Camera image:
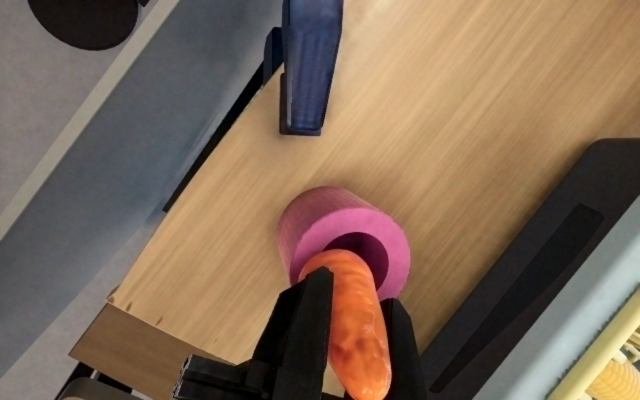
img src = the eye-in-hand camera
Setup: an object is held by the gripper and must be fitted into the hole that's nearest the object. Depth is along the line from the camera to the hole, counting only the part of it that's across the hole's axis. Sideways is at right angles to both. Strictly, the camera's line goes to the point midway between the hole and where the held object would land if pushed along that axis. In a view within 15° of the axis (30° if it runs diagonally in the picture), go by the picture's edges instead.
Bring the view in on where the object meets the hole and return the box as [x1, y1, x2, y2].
[180, 140, 440, 400]
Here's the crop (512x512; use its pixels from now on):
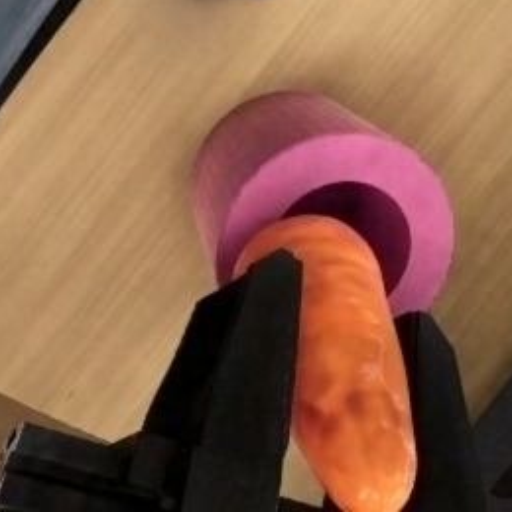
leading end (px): x=300, y=271
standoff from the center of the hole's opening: 2.6 mm
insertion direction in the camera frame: [-0.24, -0.22, 0.95]
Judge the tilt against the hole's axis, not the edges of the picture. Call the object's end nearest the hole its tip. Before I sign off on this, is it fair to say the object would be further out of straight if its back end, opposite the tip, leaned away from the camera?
Yes
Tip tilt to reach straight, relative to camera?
6° away from the camera.
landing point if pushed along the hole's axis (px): x=297, y=266
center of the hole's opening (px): x=340, y=253
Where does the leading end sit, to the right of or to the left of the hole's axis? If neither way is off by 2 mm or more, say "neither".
left
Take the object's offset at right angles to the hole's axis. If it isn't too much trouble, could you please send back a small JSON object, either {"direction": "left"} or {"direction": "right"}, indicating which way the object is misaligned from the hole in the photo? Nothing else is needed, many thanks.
{"direction": "left"}
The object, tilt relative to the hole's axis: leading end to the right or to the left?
right
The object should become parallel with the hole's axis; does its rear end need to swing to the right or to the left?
right
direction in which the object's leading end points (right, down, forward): [-0.17, -0.38, 0.91]
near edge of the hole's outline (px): x=301, y=196
